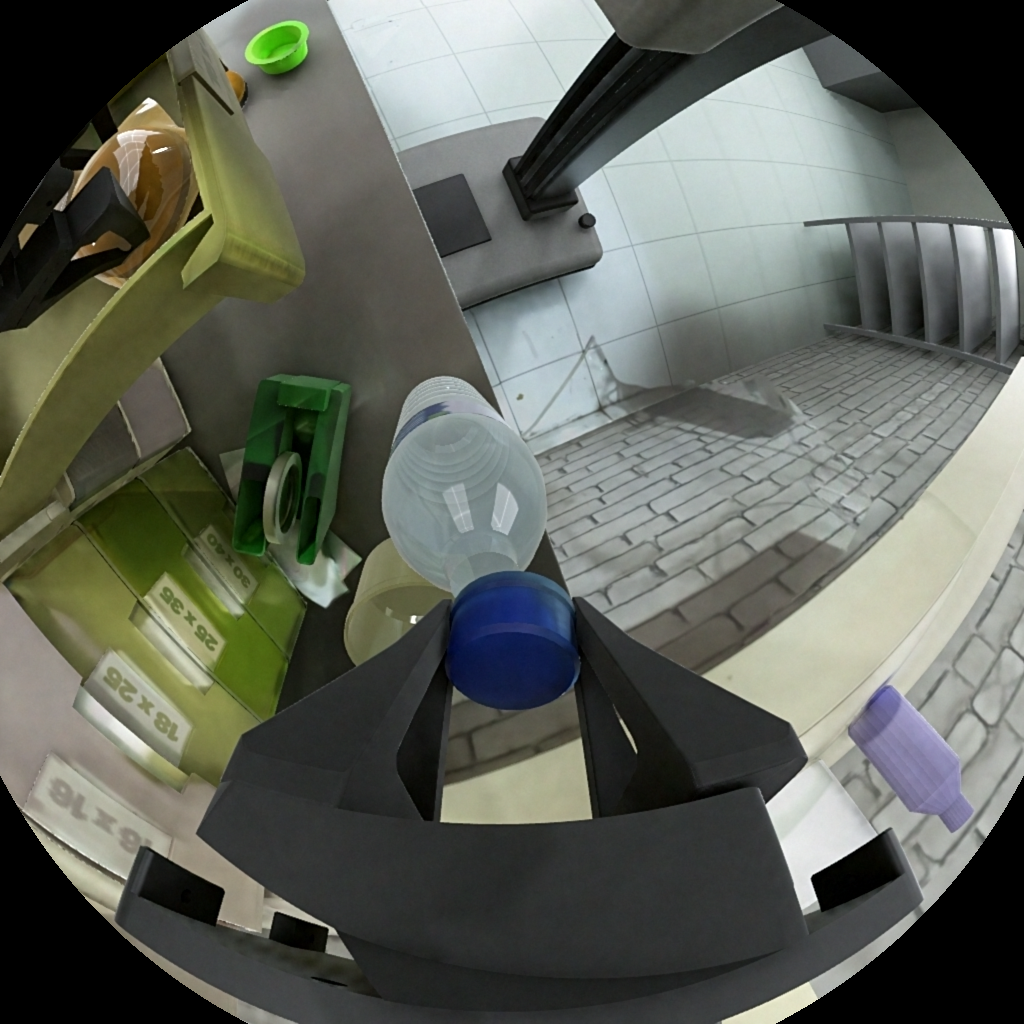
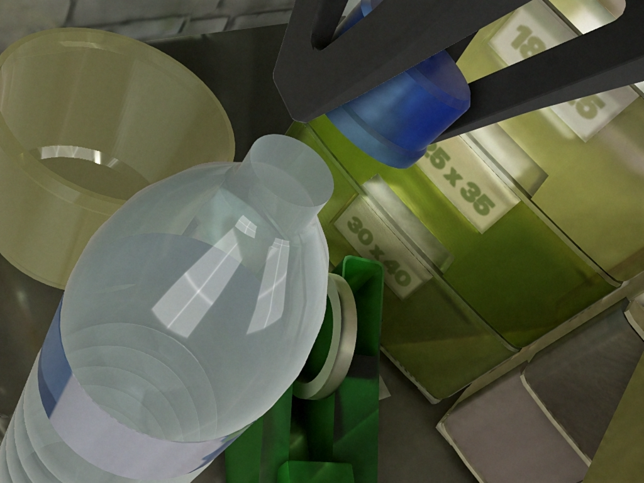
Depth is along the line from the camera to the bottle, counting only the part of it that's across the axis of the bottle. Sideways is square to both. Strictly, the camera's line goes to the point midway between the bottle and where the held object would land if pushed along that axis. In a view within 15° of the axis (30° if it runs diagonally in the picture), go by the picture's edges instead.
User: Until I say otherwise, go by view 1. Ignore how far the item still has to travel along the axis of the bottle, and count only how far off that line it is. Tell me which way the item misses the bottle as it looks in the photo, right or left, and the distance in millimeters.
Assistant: Right, 4.6 millimeters
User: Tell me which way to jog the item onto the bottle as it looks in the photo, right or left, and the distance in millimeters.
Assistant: Left, 4.6 millimeters
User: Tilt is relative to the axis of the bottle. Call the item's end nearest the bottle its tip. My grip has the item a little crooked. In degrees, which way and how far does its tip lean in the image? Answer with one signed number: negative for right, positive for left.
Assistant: -12.7°
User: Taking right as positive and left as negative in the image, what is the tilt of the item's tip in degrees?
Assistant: 12.7°
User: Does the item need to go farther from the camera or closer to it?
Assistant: Farther from the camera, by 8.9 mm.
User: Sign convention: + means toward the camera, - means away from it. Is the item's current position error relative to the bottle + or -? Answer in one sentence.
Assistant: The error is +.
